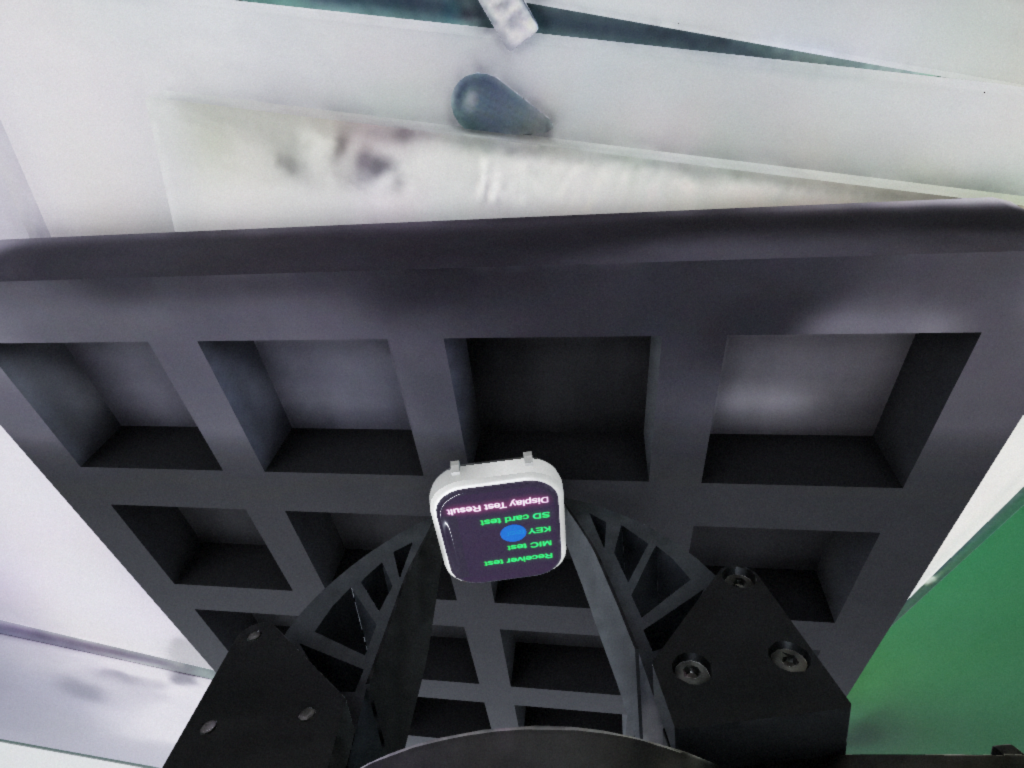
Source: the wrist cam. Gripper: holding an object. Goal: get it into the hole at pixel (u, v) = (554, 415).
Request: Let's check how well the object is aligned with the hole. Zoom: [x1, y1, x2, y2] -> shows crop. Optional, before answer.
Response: [240, 220, 730, 710]
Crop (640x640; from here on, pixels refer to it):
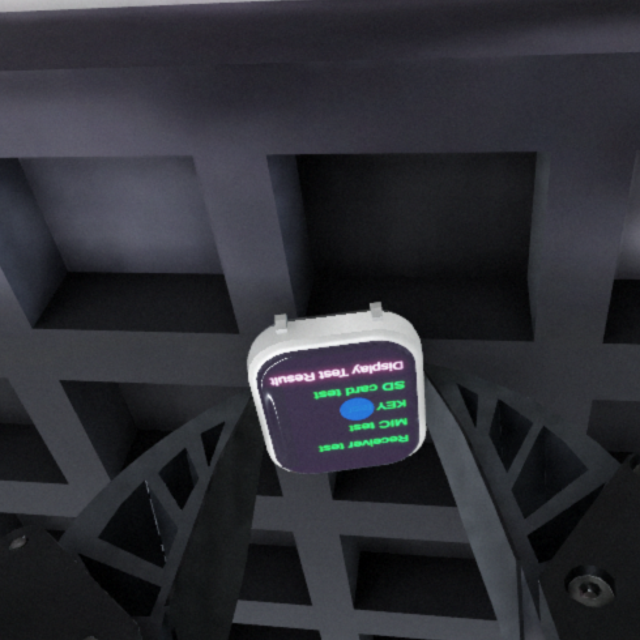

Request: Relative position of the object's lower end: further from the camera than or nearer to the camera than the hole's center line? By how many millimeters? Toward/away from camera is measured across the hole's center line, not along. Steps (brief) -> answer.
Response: Leading end at (338, 373), hole at (410, 255)
Gap along the axis ≈ 12.3 mm
Pushed straight in, it lands at (345, 333)
Its miss has a component of 86.3 px further from the camera
Scale that way ≈ 3.1 px/mm
Offset = 86.3 / 3.1 = 27.8 mm
Answer: further, 27.8 mm

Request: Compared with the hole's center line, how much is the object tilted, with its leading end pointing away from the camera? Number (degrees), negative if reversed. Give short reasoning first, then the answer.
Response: Leading end at (338, 373)
10 mm back along its center line: (341, 408)
If it were straight, that would be at (332, 409)
The difference has a component of 1.3 px nearer to the camera
At about 2.81 px/mm, that's 1.3 / 2.81 = 0.5 mm
Its back end leans asin(0.5 / 10) = 3° that way, so its leading end points further from the camera
Answer: 3

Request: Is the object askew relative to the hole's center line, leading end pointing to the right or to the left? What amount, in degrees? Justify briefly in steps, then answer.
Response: Leading end at (338, 373)
10 mm back along its center line: (341, 408)
If it were straight, that would be at (332, 409)
The difference has a component of 9.1 px to the right
At about 4.57 px/mm, that's 9.1 / 4.57 = 2.0 mm
Its back end leans asin(2.0 / 10) = 12° that way, so its leading end points to the left
Answer: left, 12 deg
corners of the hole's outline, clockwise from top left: (264, 153), (552, 150), (535, 342), (300, 336)
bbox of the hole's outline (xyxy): [264, 150, 552, 342]
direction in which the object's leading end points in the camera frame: [-0.09, -0.59, 0.80]
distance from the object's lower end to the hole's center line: 30.5 mm
